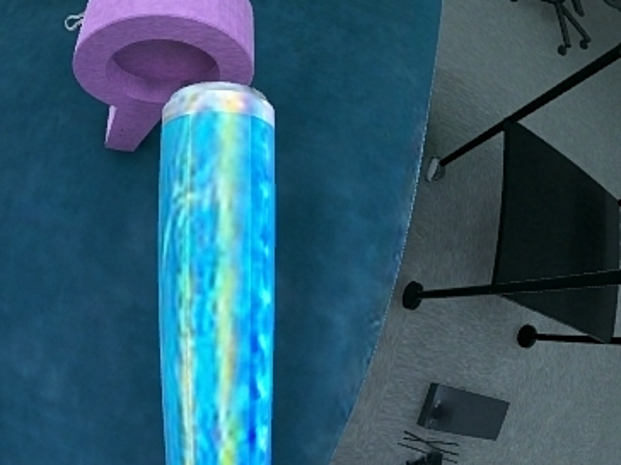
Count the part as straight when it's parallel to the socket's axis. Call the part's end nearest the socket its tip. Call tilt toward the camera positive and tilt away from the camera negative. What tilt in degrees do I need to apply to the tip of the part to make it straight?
-7°

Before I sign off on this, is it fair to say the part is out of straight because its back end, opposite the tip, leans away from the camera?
Yes

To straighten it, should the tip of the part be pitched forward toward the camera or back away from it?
The tip should be pitched back away from the camera.

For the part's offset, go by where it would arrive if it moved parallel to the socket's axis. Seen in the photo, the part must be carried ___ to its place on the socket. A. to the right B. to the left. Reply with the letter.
B
